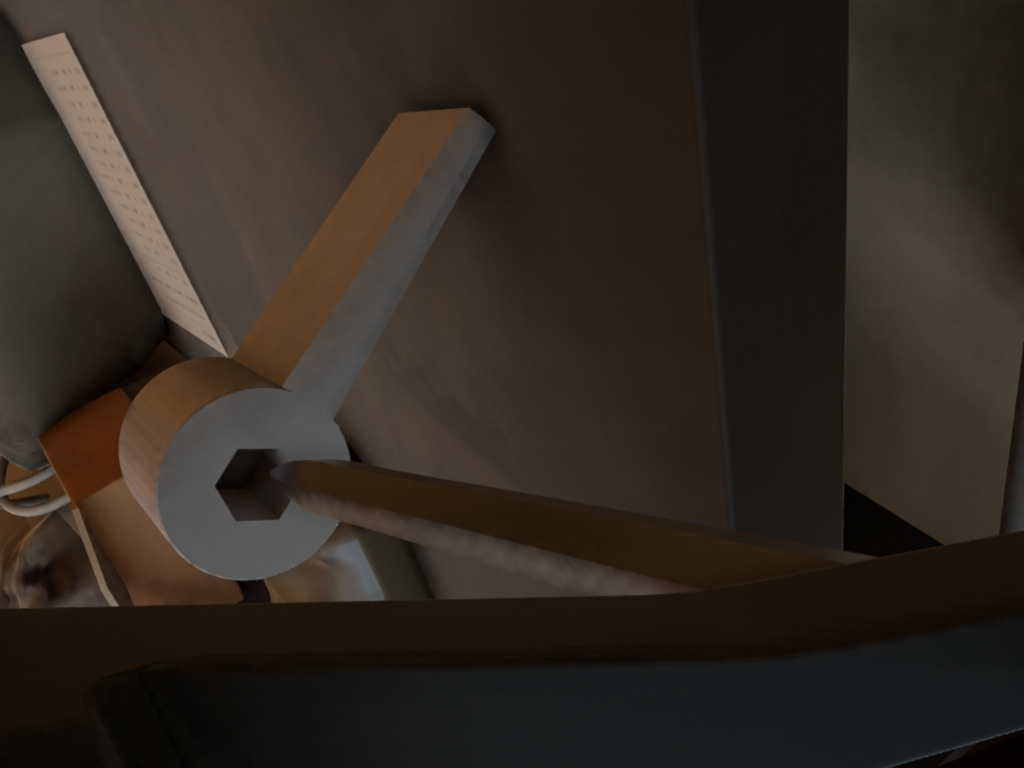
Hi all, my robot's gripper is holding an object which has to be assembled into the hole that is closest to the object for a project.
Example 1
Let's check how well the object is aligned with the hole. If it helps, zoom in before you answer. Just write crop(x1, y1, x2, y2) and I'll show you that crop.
crop(90, 340, 330, 580)
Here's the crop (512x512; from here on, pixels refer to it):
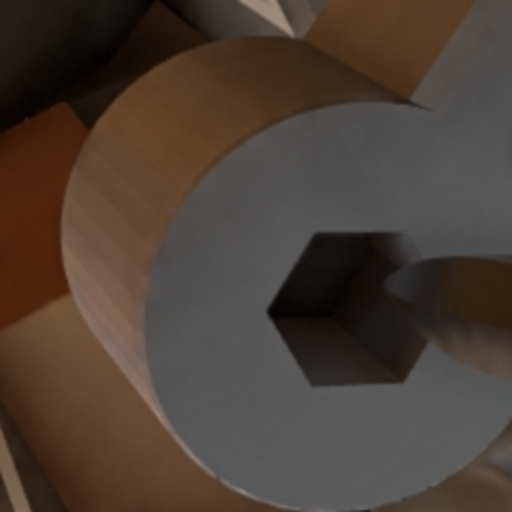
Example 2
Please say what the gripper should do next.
Swing the object's tail end 3° left and 9° down in the image, pivoting on its leading end. Move the object 5.2 mm down in the image. Then slide it straight in.
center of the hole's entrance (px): [359, 308]
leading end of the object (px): [392, 285]
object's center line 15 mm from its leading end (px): [470, 303]
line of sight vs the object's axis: 21°
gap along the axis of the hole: 12.2 mm
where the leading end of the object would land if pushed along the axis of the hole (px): [344, 246]
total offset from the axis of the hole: 5.3 mm
